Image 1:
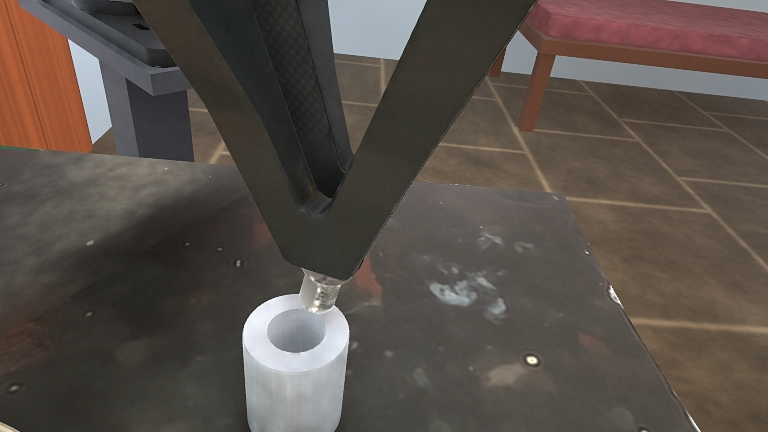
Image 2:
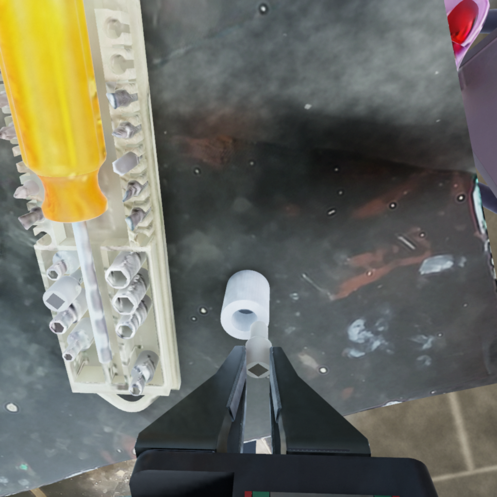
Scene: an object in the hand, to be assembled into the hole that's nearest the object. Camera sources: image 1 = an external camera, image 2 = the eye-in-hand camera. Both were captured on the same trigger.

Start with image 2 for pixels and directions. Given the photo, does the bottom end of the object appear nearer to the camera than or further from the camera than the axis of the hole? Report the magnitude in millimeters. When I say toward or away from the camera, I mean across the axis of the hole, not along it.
further, 0.6 mm
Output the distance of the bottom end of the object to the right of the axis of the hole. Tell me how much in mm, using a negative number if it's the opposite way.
7.3
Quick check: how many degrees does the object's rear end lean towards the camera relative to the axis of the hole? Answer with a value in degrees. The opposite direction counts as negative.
-10.6
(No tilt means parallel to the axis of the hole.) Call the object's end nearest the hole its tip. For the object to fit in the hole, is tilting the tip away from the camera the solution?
Yes
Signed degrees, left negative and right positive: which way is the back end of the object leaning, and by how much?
+1.7°
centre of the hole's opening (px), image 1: (296, 329)
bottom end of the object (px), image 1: (316, 300)
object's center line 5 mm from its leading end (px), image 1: (321, 285)
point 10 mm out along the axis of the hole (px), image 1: (297, 297)
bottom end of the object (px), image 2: (259, 326)
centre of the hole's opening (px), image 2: (244, 320)
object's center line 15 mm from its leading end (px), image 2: (258, 351)
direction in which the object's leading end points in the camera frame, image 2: [0.04, -0.59, 0.81]
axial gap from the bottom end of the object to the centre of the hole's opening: 3.3 mm
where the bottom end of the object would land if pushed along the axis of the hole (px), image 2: (259, 322)
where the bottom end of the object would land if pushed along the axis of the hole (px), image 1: (315, 310)
